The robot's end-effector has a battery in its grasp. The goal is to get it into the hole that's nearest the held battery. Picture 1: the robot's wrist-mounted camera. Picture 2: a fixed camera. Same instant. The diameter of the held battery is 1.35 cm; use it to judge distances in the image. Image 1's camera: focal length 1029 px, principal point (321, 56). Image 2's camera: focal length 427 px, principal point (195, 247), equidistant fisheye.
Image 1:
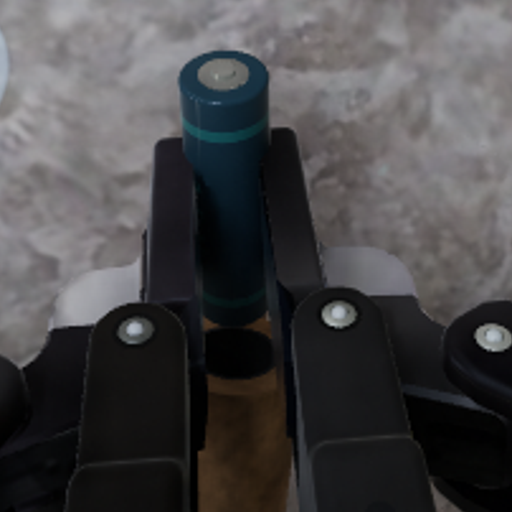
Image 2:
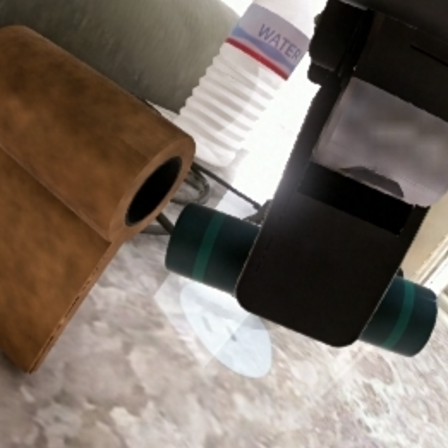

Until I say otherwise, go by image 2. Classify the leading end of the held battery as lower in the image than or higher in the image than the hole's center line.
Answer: lower

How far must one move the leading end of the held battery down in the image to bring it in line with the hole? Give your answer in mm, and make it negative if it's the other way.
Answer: -3.7

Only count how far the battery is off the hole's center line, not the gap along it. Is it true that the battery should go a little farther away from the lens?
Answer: No

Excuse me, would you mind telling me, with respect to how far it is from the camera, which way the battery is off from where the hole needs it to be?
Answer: Too far from the camera

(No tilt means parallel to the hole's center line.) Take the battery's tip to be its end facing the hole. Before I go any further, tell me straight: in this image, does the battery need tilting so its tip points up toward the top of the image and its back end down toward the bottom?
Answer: Yes

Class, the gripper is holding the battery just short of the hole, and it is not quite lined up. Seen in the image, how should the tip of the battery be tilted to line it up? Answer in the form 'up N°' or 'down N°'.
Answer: up 18°
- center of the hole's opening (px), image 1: (234, 351)
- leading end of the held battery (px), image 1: (234, 299)
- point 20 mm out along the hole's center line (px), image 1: (243, 249)
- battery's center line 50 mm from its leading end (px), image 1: (223, 70)
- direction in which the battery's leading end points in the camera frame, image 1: [-0.02, 0.81, 0.58]
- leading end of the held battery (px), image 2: (176, 235)
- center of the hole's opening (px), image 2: (154, 192)
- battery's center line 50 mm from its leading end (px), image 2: (424, 325)
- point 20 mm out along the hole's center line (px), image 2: (240, 259)
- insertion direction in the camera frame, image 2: [-0.77, -0.62, 0.15]
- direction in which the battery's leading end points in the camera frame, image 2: [-0.93, -0.34, 0.14]
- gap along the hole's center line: 7.9 mm
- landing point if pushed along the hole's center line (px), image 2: (144, 209)
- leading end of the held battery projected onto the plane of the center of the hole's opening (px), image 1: (231, 338)

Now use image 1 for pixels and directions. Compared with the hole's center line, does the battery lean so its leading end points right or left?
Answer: right

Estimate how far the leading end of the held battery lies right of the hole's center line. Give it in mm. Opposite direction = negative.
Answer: -0.7
